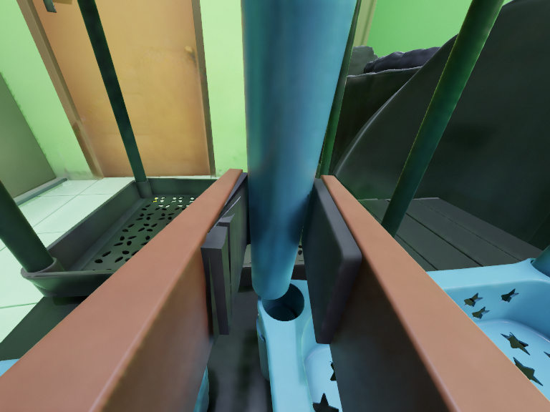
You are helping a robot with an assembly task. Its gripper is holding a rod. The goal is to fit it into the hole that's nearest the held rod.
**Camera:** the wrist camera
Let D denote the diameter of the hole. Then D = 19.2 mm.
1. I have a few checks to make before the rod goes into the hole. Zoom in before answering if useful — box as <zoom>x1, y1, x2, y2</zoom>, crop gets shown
<zoom>160, 160, 360, 360</zoom>
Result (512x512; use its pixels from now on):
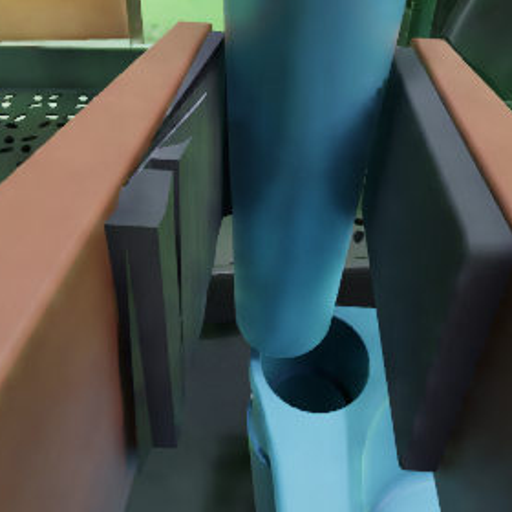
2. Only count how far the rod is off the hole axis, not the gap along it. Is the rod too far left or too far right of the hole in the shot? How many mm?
Left, 6.6 mm
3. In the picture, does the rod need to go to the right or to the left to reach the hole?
It needs to go to the right.
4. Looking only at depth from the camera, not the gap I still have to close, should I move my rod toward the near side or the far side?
Toward the near side.
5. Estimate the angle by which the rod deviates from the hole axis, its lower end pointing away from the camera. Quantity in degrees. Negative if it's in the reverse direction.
7
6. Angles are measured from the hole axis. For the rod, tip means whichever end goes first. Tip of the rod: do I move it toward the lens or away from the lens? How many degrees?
Toward the lens, 7°
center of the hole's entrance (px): (315, 356)
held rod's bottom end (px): (283, 313)
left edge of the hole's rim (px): (261, 348)
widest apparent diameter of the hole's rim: 111 px
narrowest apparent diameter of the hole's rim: 99 px
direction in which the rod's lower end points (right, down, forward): [-0.07, 0.79, 0.60]
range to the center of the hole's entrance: 9.7 cm
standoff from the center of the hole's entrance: 3.3 mm
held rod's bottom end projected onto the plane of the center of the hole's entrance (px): (282, 325)
